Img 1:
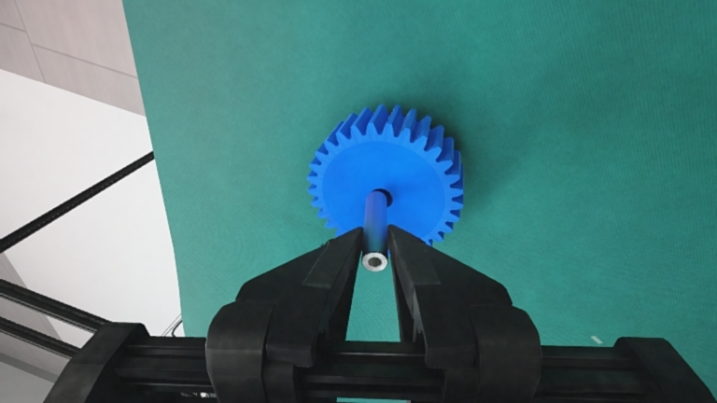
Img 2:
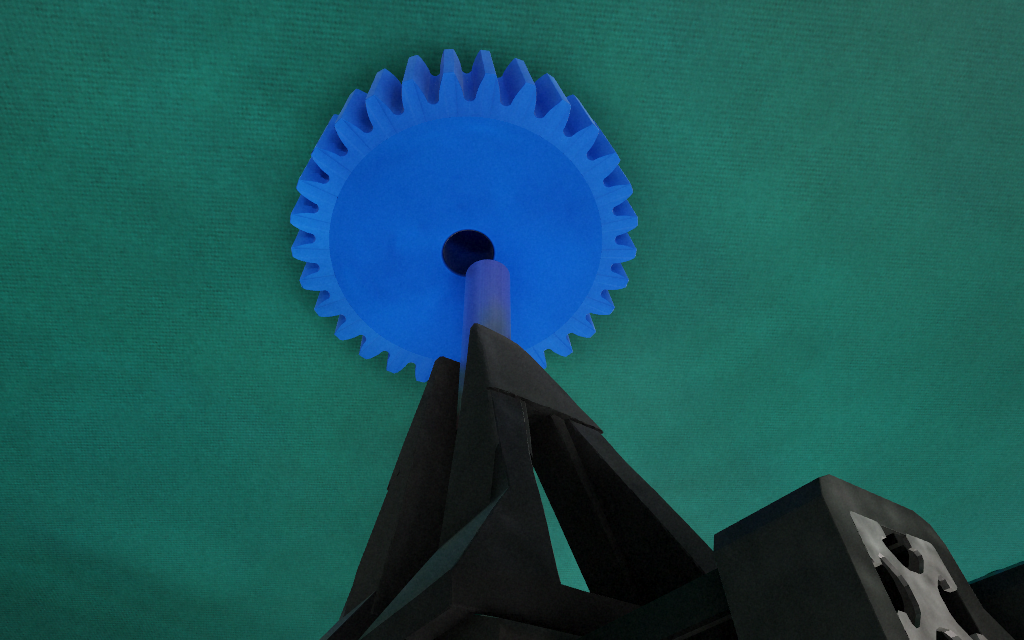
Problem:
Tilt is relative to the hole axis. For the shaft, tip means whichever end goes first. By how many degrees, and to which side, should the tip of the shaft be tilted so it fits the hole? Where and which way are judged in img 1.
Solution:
10° to the right

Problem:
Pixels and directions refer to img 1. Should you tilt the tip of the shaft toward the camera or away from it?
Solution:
toward

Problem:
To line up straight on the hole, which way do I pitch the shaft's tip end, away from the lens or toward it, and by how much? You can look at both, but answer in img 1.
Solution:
Toward the lens, 6°

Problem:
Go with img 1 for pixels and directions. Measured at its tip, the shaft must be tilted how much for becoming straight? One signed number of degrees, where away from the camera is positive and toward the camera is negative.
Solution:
-6°

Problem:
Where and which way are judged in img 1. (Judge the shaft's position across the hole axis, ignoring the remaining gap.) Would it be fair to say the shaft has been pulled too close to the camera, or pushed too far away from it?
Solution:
pulled

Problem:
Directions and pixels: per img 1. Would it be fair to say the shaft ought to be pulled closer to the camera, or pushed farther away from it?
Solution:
pushed

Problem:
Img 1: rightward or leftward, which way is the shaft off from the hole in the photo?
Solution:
leftward
